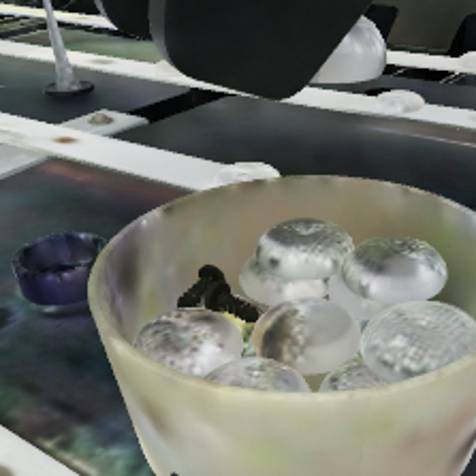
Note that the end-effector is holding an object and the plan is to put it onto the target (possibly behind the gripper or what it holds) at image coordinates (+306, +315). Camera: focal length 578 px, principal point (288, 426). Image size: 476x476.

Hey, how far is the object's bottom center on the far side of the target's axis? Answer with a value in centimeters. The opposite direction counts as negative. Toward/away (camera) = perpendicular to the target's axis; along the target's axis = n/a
-0.7
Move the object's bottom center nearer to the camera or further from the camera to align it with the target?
Further
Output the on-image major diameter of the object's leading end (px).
173
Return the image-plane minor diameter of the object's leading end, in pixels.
35
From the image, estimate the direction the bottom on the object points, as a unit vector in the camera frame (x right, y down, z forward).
[-0.07, 0.74, 0.67]
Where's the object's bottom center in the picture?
(299, 62)
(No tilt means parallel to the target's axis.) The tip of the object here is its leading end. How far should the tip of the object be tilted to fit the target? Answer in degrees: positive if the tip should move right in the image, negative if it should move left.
+5.5°
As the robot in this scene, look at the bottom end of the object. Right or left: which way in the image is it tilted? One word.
left
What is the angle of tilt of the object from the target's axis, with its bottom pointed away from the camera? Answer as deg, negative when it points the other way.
-2.1
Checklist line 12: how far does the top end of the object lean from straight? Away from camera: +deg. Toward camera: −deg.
2.1°
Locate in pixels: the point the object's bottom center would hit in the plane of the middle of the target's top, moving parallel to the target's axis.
(302, 346)
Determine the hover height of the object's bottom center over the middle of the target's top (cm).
3.2
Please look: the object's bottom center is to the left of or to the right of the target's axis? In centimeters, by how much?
0.1 cm left
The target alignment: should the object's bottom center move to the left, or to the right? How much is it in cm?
0.1 cm right
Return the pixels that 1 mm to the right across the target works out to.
7.2
